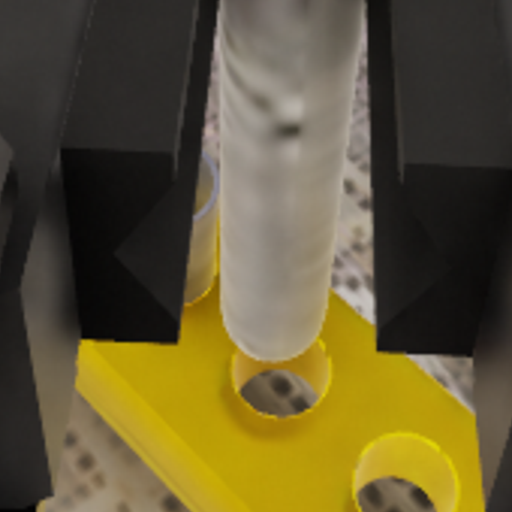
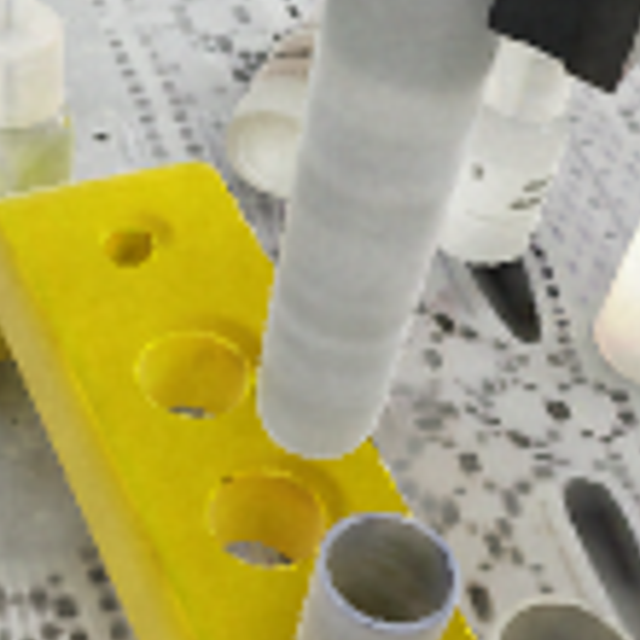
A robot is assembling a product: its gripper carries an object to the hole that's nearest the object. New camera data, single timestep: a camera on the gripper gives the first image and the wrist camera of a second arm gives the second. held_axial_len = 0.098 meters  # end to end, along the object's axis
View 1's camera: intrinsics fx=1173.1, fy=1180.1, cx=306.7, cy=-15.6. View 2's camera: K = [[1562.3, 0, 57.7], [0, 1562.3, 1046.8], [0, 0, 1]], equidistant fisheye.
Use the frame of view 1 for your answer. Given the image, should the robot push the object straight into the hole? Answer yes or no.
No. Swing the object's top 3.7° toward the camera, pivoting on its leading end. Shift the object 2.0 mm right and 2.6 mm away from the camera. Then guide it straight in.
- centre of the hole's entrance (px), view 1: (281,368)
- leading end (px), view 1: (272,326)
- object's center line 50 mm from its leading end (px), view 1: (285,112)
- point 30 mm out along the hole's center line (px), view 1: (290,279)
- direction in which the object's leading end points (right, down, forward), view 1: [-0.05, 0.72, 0.69]
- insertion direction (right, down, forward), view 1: [-0.06, 0.68, 0.73]
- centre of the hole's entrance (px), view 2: (267,517)
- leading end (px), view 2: (312,423)
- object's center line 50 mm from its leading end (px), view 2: (381,148)
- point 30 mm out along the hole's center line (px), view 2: (301,377)
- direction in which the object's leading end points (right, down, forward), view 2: [0.00, 0.21, 0.98]
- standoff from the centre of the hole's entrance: 19.7 mm
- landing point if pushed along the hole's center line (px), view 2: (288,512)
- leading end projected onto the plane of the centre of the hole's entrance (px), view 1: (268,382)
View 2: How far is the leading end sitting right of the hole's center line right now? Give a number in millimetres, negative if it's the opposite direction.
2.7
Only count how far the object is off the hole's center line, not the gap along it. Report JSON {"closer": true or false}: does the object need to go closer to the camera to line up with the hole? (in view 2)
{"closer": true}
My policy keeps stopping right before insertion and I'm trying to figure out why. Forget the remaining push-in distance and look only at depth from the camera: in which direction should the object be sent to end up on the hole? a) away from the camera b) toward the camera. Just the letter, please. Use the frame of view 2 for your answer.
b
